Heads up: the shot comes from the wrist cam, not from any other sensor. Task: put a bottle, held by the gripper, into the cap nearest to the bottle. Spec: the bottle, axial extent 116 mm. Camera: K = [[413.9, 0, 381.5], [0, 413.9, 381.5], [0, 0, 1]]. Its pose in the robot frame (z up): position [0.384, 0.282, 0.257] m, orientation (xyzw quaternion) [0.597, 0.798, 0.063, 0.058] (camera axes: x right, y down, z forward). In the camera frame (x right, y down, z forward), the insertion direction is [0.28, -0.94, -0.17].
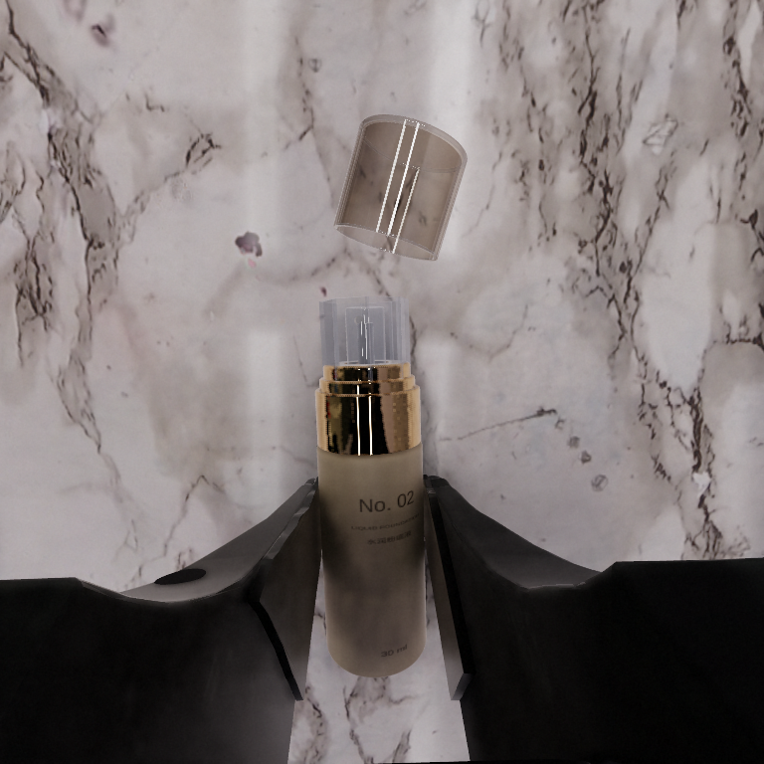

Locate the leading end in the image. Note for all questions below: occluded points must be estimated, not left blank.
x=364, y=300

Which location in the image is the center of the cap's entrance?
x=385, y=244

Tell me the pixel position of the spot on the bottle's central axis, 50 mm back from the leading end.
x=369, y=455

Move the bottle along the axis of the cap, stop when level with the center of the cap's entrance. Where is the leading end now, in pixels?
x=380, y=242

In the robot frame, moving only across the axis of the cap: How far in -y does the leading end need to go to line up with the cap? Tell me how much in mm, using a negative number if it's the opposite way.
-1.6

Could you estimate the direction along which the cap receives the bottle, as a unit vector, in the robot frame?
[-1.00, 0.00, 0.00]

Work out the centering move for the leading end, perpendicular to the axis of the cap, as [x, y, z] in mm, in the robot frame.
[0.0, 1.6, -0.1]

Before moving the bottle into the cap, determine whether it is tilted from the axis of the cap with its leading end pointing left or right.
Left

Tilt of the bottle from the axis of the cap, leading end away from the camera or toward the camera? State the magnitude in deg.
Away, 4°
